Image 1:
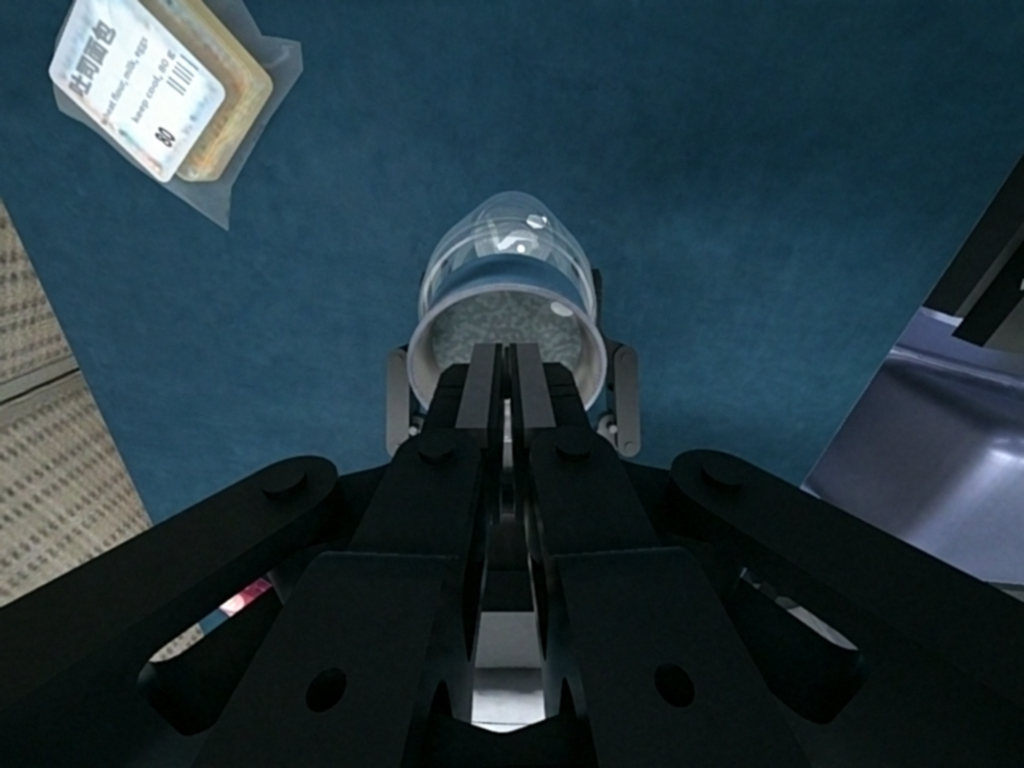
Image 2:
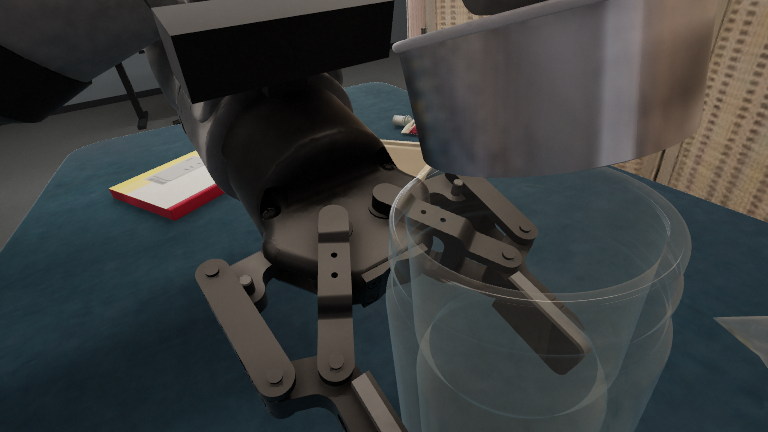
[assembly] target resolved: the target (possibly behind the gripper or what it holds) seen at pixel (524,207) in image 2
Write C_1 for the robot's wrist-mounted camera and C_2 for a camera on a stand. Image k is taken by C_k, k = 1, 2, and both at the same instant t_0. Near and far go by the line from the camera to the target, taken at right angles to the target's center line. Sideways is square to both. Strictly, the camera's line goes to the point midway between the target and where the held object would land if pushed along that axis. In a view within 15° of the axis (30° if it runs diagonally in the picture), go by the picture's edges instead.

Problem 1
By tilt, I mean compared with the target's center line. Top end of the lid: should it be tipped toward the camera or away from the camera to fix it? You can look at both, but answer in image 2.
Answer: toward
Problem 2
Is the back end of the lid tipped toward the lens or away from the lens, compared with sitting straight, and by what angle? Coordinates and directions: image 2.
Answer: Away from the lens, 6°
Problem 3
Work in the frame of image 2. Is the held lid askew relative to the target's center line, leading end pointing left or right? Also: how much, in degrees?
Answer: Right, 10 deg
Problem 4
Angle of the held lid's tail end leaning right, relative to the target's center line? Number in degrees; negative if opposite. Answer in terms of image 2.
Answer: -10
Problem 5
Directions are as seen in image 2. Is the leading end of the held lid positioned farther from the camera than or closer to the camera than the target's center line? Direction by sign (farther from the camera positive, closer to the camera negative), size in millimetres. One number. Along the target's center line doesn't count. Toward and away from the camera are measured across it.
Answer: -2.0
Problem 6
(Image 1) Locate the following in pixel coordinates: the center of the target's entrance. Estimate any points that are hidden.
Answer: (507, 318)
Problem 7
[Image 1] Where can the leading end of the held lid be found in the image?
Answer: (507, 330)
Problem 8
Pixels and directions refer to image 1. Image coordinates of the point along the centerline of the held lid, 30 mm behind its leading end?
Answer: (506, 397)
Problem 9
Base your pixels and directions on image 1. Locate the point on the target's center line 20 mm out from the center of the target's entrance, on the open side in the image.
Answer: (505, 341)
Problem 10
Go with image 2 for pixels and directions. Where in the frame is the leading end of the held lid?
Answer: (543, 133)
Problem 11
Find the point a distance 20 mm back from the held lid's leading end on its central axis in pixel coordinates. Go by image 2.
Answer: (535, 21)
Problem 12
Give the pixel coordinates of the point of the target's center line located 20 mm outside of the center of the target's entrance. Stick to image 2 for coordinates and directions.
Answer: (533, 121)
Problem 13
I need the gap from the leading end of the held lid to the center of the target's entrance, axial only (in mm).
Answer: 18.3 mm
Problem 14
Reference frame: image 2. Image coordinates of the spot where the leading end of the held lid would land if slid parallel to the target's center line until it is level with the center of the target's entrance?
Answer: (533, 213)
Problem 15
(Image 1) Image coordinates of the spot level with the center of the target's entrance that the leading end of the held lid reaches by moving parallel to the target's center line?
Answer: (508, 311)
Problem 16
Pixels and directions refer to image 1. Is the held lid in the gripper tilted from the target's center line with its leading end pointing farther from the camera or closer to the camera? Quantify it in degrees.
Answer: Closer, 11 deg
